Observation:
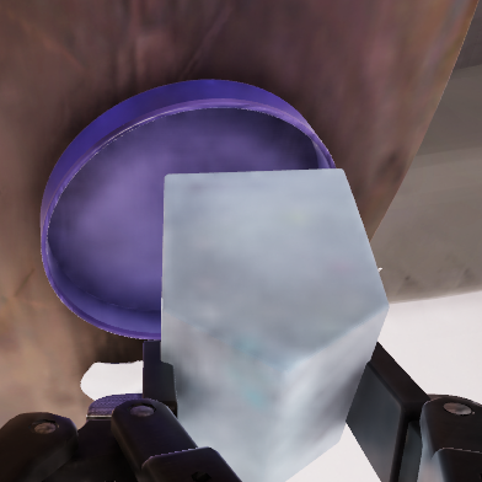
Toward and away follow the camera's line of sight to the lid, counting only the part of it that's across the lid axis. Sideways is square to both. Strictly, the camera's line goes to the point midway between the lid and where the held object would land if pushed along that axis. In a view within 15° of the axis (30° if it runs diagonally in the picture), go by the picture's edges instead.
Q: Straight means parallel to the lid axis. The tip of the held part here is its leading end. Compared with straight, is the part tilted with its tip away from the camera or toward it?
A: It's tilted with its tip away from the camera.
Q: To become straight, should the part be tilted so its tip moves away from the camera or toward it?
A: It should be tilted so its tip moves toward the camera.
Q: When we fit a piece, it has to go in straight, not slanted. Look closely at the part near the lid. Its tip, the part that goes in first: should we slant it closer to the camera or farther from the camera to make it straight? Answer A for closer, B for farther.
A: A
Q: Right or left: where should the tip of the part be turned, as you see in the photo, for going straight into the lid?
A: left
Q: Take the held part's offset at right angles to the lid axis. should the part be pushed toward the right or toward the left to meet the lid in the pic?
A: toward the left
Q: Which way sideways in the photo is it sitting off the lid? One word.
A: right
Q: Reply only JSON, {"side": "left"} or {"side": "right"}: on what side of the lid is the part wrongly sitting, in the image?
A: {"side": "right"}
